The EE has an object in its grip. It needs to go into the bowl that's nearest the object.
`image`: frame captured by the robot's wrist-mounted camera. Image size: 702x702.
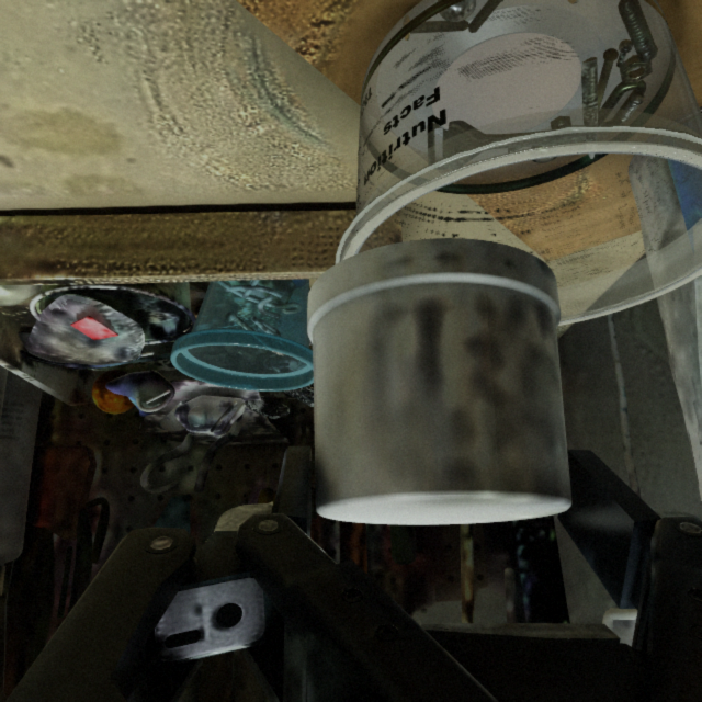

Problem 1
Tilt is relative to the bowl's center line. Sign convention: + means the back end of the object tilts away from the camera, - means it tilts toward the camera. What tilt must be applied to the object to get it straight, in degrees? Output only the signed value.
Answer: +3
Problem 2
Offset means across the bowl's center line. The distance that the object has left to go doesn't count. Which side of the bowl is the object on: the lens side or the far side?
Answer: the lens side
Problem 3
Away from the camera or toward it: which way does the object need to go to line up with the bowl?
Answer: away
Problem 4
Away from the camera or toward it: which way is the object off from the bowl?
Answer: toward
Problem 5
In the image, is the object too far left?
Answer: Yes
